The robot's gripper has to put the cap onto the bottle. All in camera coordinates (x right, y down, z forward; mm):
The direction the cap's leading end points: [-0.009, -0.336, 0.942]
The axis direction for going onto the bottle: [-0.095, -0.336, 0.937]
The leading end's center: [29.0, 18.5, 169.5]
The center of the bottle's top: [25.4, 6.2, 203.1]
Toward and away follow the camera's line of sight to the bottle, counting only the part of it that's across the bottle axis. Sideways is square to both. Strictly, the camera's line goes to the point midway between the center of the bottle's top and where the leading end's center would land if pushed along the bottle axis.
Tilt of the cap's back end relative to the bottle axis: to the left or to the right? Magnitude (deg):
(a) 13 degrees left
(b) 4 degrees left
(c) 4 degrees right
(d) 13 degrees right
b

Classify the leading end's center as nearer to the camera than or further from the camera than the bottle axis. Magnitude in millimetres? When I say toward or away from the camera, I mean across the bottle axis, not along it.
0 mm

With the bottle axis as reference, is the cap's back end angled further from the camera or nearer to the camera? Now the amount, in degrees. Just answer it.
3 degrees nearer
